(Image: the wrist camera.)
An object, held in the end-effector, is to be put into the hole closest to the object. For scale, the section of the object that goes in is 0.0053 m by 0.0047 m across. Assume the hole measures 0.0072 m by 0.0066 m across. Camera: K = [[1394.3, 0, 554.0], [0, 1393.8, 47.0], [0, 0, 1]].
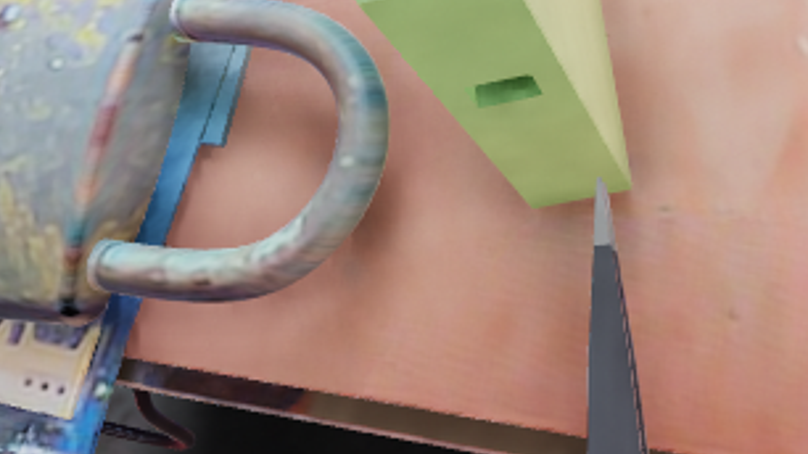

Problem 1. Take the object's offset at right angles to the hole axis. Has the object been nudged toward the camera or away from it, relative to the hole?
Toward it
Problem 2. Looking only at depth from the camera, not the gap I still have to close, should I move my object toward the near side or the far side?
Toward the far side.
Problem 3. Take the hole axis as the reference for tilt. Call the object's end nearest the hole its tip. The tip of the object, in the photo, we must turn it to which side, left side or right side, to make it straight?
left
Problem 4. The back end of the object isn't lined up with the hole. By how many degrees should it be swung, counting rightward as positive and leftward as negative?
+6°
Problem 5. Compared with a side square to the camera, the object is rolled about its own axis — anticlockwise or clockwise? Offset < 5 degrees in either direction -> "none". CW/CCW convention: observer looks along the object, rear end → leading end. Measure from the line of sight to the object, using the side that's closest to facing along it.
Anticlockwise
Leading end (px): (601, 181)
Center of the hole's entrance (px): (504, 91)
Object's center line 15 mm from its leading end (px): (610, 330)
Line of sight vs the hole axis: 69 degrees
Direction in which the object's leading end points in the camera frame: [-0.04, -0.92, 0.40]
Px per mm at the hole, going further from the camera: 3.5
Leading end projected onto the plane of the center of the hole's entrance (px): (583, 74)
